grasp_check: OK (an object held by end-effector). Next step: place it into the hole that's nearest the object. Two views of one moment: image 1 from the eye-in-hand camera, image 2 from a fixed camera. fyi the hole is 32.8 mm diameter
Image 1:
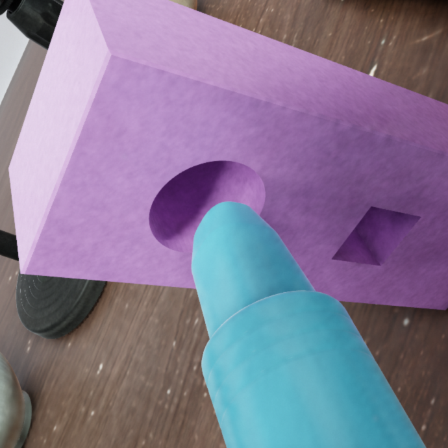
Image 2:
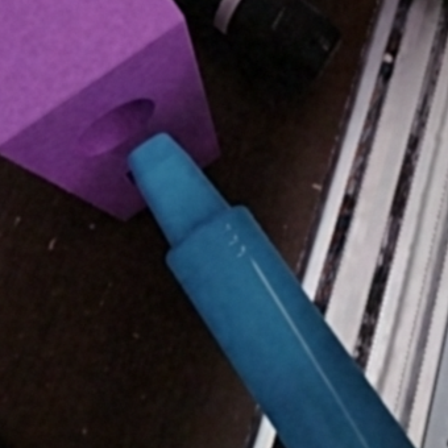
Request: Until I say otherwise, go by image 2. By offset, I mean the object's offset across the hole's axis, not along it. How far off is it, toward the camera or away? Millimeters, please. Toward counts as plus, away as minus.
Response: +3 mm
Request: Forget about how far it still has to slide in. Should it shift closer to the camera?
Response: No
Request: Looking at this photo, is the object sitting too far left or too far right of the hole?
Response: It's sitting too far right.
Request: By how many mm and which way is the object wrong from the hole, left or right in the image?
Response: 5 mm right
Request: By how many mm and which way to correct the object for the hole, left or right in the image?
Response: 5 mm left
